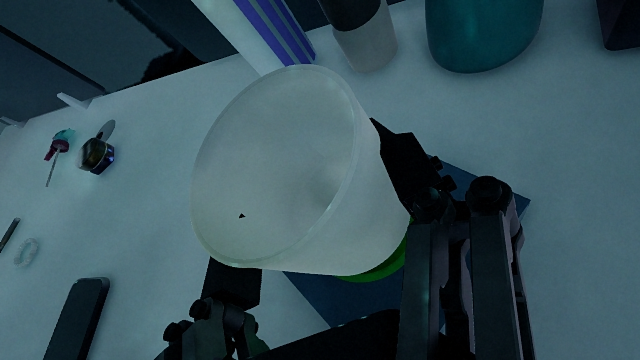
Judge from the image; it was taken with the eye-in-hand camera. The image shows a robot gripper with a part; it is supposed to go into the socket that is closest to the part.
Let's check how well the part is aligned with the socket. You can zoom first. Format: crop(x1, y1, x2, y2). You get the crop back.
crop(210, 100, 470, 360)
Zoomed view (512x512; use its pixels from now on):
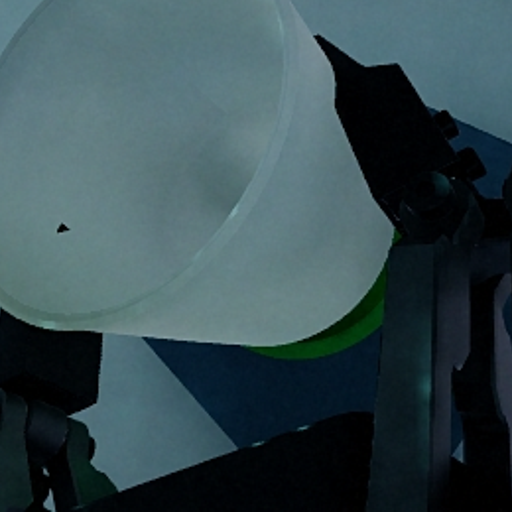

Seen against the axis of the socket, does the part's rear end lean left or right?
Left

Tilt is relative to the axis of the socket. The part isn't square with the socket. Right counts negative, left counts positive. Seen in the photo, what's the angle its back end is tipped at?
2°

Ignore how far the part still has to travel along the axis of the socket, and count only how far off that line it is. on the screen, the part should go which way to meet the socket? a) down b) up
b

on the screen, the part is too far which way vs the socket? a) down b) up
a

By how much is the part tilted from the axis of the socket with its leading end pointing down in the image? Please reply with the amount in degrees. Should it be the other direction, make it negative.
-2

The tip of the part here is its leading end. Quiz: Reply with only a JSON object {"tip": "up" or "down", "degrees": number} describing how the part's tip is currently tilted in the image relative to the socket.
{"tip": "up", "degrees": 2}
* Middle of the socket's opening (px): (292, 226)
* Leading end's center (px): (270, 213)
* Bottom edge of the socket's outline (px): (300, 343)
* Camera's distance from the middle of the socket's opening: 19.6 cm
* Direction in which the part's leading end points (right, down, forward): [0.51, 0.35, 0.79]
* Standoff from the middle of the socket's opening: 31.2 mm
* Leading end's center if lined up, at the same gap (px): (256, 197)
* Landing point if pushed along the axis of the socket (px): (305, 241)
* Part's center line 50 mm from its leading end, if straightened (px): (186, 147)
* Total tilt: 3 degrees
